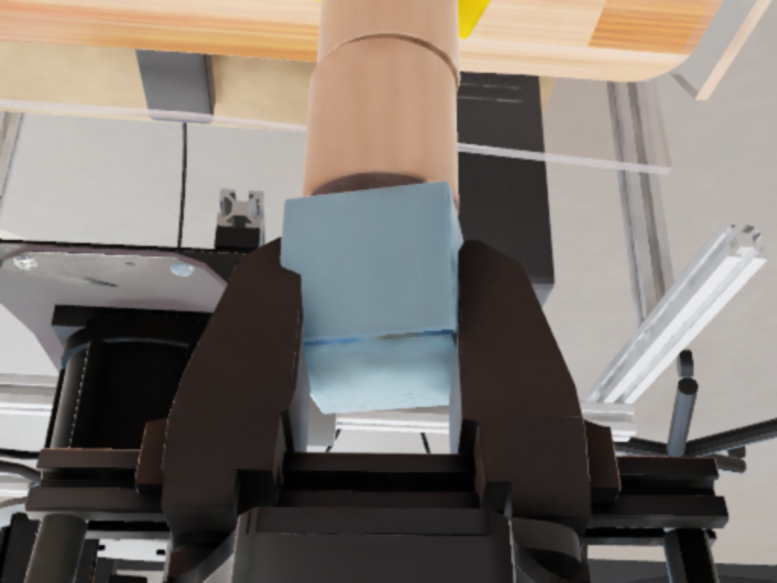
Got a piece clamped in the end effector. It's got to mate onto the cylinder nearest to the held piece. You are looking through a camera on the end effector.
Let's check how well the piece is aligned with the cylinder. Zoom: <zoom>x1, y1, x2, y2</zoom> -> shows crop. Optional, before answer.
<zoom>180, 120, 520, 460</zoom>
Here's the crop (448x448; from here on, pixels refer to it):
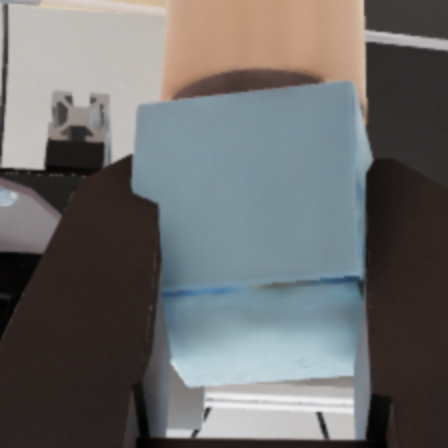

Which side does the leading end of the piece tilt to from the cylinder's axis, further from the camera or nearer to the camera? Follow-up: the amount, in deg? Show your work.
If it were straight, the piece would be seen about 59° from end-on
It's seen about 57° from end-on
Its back end leans 59 - 57 = 2° nearer to the camera, so its leading end points further from the camera
Answer: 2° further

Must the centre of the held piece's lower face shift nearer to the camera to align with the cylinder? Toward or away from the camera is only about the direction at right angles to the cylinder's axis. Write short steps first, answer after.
Leading end at (266, 151), cylinder at (262, 127)
Gap along the axis ≈ 3.4 mm
Pushed straight on, it lands at (266, 130)
Its miss has a component of 3.2 px further from the camera
Scale that way ≈ 3.78 px/mm
Offset = 3.2 / 3.78 = 0.8 mm
Answer: Yes

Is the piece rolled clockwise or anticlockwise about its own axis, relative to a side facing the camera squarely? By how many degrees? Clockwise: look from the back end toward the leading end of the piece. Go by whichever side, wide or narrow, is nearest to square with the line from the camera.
12° anticlockwise

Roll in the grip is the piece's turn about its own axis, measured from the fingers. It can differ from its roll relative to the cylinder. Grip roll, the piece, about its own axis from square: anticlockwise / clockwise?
Anticlockwise

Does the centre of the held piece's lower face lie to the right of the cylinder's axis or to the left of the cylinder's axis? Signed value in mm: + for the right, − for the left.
0.5
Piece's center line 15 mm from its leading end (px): (264, 245)
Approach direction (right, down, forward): [0.01, -0.89, 0.46]
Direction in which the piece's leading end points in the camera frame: [0.01, -0.87, 0.48]
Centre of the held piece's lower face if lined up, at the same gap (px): (262, 147)
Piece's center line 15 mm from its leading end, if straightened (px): (264, 247)
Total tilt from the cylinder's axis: 2°
